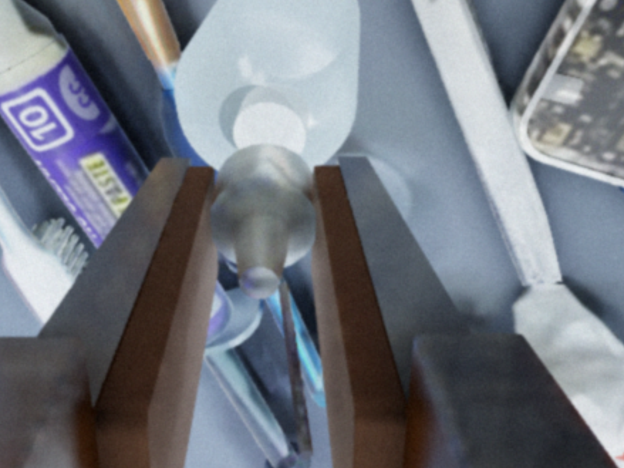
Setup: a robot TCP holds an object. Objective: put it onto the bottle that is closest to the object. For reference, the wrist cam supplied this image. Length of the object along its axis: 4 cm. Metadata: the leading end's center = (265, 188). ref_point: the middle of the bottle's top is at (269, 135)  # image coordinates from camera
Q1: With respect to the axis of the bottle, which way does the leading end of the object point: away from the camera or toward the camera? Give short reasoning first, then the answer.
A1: If it were straight, the object would be seen about 33° from end-on
It's seen about 29° from end-on
Its rear end leans 33 - 29 = 4° toward the camera, so its leading end points away from the camera
Answer: Away
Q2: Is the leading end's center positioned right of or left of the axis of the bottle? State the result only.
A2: Right
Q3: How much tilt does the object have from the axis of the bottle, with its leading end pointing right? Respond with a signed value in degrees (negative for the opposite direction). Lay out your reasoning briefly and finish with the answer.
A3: Leading end at (265, 188)
30 mm back along its center line: (254, 353)
If it were straight, that would be at (225, 363)
The difference has a component of 25.0 px right
At about 11.09 px/mm, that's 25.0 / 11.09 = 2.3 mm
Its rear end leans asin(2.3 / 30) = 4° that way, so its leading end points left
Answer: -4
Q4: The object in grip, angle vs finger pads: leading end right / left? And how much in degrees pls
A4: Right, 1 degree
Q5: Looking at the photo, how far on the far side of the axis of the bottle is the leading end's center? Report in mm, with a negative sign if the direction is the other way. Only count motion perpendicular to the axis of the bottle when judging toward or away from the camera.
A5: 4.9
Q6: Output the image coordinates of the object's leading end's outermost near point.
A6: (275, 144)
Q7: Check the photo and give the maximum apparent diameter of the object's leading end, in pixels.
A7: 100 px
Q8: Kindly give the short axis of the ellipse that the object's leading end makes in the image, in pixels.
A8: 86 px
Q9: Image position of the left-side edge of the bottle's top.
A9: (233, 127)
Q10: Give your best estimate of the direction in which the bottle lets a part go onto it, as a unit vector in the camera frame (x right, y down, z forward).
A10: [0.11, -0.54, 0.84]
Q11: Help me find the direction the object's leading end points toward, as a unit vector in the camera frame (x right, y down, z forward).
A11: [0.02, -0.50, 0.87]
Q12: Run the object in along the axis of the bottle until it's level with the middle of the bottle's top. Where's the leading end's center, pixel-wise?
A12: (270, 168)
